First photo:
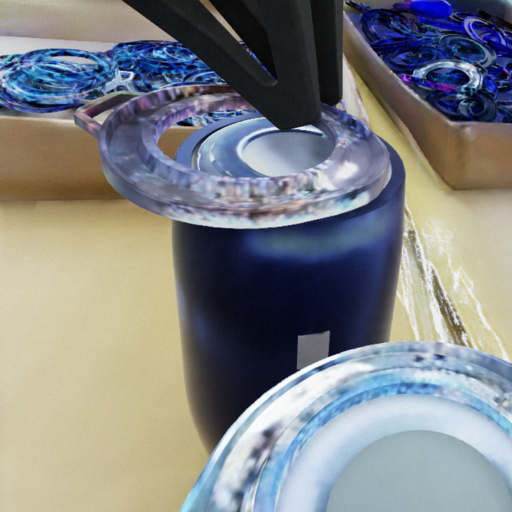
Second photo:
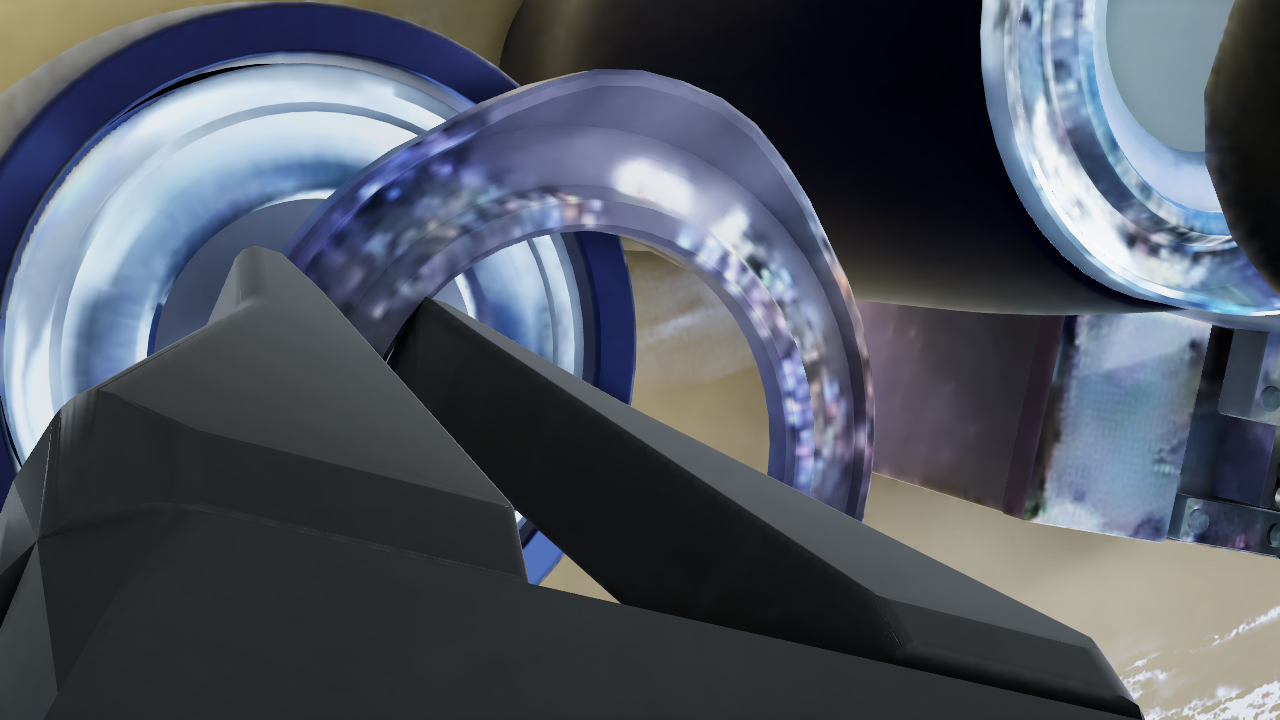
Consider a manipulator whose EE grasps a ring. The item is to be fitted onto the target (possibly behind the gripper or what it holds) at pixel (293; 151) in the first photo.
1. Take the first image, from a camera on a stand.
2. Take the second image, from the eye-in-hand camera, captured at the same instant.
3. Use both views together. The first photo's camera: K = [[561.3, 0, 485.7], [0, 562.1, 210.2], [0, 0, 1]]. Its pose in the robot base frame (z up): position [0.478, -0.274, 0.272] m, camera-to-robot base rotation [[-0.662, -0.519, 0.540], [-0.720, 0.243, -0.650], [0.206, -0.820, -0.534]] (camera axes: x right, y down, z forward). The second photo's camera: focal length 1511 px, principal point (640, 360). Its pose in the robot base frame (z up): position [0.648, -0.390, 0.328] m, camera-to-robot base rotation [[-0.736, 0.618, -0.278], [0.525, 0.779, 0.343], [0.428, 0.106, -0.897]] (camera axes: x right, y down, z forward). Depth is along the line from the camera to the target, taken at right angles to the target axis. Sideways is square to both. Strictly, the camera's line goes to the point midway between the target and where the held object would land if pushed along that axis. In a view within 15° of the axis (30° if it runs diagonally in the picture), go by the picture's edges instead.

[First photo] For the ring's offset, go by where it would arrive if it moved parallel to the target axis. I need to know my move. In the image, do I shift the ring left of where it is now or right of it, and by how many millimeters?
Right of it, 14.4 mm
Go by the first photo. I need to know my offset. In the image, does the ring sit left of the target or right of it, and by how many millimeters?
Left of it, 14.4 mm
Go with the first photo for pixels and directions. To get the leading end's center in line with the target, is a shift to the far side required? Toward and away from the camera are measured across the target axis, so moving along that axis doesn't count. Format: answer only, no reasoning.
yes
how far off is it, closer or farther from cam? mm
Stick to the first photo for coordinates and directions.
closer, 19.3 mm
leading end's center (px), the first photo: (242, 153)
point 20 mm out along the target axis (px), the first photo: (295, 95)
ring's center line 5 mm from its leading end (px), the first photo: (242, 137)
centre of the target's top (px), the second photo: (329, 371)
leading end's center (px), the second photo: (563, 474)
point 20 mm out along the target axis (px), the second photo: (384, 396)
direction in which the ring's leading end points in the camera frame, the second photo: [-0.43, -0.10, 0.90]
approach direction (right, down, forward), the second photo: [-0.43, -0.11, 0.90]
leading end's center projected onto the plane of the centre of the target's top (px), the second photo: (529, 458)
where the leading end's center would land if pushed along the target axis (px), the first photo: (243, 182)
